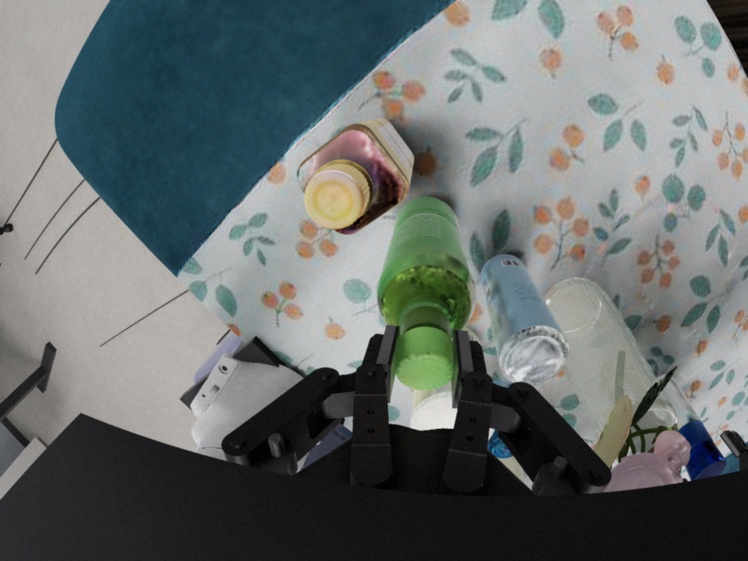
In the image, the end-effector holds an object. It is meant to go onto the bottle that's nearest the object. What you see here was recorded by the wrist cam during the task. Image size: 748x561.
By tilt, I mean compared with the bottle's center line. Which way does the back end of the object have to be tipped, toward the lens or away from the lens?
Toward the lens

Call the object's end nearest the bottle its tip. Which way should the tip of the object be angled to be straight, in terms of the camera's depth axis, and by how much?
Away from the camera, 10°

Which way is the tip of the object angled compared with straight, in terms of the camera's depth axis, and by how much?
Toward the camera, 10°
